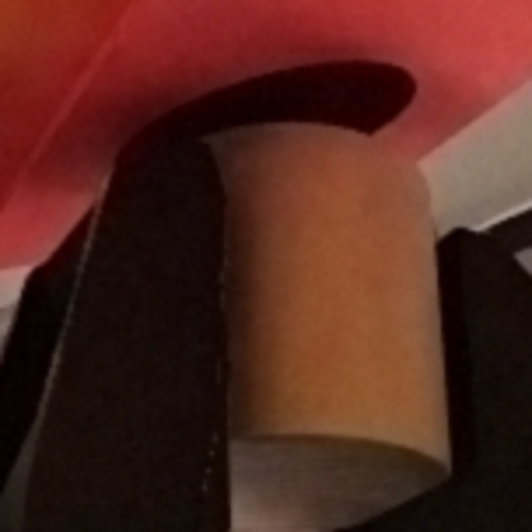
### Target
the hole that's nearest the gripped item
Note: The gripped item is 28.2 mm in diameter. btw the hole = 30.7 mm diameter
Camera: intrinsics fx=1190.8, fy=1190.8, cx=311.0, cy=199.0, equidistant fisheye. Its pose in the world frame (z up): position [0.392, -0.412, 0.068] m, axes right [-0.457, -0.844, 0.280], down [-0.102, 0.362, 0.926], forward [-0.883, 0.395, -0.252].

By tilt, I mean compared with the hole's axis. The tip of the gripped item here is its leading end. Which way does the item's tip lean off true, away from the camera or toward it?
Away
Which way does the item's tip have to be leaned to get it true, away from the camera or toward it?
Toward
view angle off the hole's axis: 72 degrees
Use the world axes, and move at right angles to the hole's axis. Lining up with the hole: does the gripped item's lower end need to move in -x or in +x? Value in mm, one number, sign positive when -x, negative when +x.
-2.0
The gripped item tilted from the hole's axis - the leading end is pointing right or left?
right
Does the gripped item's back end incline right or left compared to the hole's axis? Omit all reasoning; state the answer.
left
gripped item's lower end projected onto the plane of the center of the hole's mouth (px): [268, 138]
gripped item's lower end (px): [286, 201]
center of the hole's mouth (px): [266, 132]
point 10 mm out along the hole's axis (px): [294, 227]
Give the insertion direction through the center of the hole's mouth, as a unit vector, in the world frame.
[0.00, 0.00, -1.00]
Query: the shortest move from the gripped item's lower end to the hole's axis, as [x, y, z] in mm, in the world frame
[2.0, -1.0, 0.0]
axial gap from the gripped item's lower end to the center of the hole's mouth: 6.7 mm
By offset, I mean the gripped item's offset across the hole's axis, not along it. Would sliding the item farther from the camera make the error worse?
Yes
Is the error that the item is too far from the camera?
Yes
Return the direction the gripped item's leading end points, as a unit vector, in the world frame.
[-0.36, -0.09, -0.93]
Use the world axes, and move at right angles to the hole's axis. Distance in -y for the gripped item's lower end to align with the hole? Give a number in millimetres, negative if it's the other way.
+1.0
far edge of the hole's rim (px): [279, 174]
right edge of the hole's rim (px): [416, 88]
